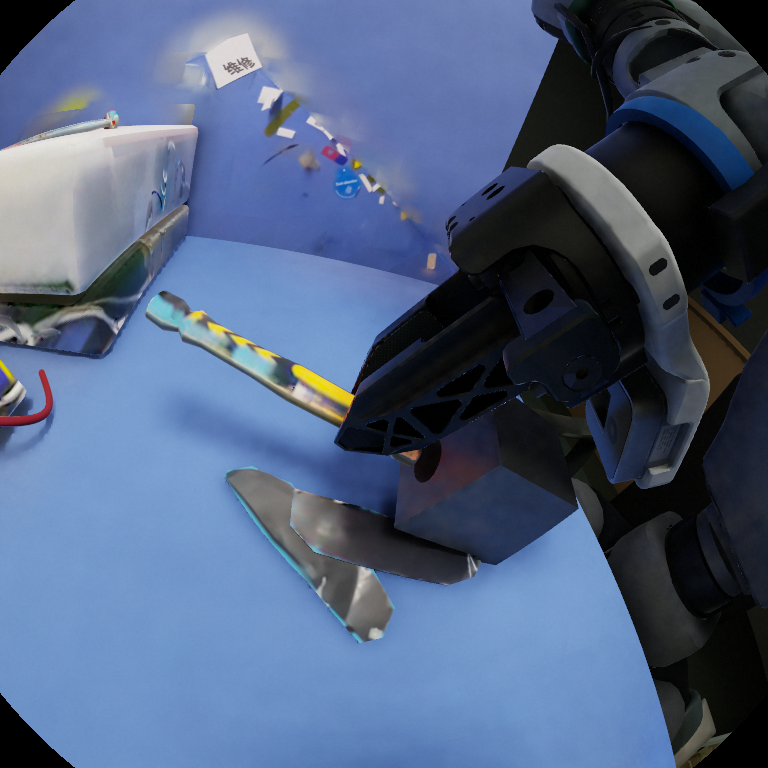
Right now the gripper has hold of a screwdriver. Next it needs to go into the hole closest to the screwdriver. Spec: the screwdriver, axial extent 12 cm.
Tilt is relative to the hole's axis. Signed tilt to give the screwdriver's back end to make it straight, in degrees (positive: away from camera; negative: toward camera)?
-2°
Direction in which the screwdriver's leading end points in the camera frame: [0.84, 0.48, 0.26]
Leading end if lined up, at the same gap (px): (410, 450)
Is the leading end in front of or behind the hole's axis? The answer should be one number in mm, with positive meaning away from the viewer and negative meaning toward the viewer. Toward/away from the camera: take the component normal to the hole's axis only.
-2
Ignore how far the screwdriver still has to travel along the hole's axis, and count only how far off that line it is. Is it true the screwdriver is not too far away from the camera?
Yes
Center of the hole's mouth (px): (427, 459)
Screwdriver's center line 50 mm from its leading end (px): (304, 388)
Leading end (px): (415, 447)
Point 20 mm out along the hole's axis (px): (388, 439)
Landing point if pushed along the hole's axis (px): (431, 455)
